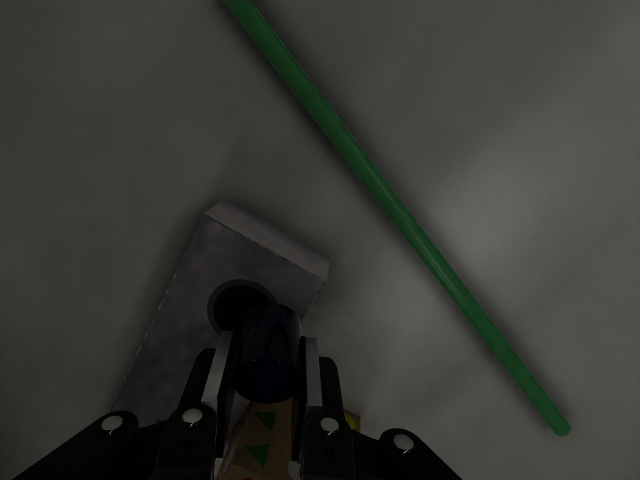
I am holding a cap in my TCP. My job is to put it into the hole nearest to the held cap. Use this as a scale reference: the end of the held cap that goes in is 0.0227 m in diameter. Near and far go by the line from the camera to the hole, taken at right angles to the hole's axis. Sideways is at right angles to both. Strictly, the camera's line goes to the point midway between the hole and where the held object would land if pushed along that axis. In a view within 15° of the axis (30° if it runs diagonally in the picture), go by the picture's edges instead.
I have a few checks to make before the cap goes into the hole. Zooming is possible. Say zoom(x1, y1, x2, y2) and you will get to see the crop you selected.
zoom(170, 250, 370, 450)
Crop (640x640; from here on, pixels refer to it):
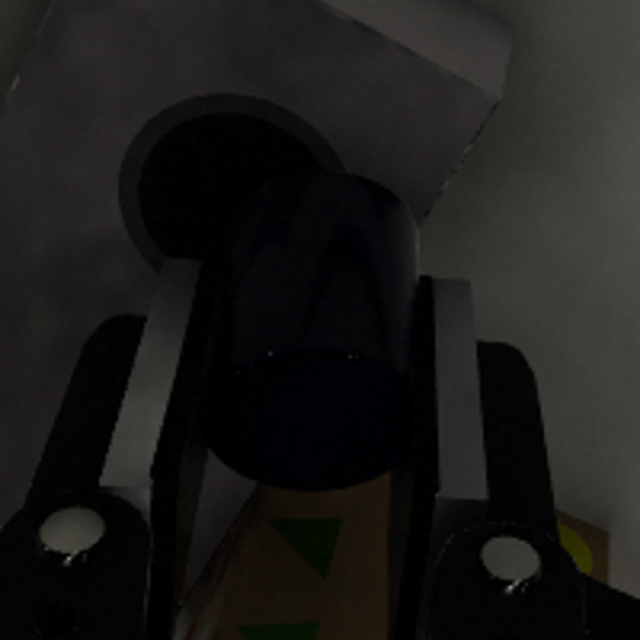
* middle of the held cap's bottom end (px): (323, 238)
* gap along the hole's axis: 6.7 mm
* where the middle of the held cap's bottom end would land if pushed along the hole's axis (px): (334, 211)
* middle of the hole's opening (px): (235, 204)
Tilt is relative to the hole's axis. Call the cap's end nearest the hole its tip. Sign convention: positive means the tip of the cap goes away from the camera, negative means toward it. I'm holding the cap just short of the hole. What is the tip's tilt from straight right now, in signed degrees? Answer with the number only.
-11
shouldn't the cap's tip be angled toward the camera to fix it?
no
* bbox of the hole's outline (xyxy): [138, 112, 334, 290]
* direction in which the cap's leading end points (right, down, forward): [-0.05, -0.56, 0.83]
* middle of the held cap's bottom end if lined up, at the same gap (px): (221, 230)
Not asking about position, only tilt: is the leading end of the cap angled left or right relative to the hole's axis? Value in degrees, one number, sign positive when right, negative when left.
-14
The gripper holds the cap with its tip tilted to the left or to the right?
The tip is tilted to the left.
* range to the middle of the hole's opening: 17.0 cm
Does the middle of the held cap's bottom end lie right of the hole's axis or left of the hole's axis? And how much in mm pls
11.5 mm right
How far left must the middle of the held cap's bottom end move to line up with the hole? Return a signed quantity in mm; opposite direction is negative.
11.5
